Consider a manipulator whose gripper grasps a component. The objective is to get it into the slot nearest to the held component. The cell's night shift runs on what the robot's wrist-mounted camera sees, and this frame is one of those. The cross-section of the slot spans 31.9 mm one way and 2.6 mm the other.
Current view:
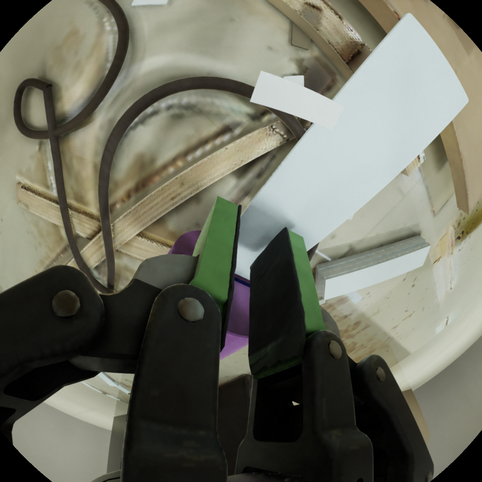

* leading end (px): (235, 272)
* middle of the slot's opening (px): (231, 277)
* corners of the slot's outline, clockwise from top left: (204, 262), (255, 286), (255, 290), (204, 266)
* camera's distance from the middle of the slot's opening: 10.5 cm
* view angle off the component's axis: 41°
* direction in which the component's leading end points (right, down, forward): [-0.48, 0.56, 0.67]
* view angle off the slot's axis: 56°
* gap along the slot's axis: 2.2 mm
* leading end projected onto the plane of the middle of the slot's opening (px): (232, 275)
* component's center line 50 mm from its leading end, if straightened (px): (309, 199)
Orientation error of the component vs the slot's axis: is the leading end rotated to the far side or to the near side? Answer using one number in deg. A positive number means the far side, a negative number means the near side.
17
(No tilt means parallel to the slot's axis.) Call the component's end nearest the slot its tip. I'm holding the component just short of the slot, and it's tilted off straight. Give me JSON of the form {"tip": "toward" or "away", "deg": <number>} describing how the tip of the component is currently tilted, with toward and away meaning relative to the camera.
{"tip": "away", "deg": 17}
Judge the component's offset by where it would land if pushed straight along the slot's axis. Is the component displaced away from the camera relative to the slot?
Yes
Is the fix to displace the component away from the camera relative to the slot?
No
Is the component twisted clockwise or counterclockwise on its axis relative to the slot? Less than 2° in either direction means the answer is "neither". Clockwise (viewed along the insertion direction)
clockwise
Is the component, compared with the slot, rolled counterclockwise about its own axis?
no
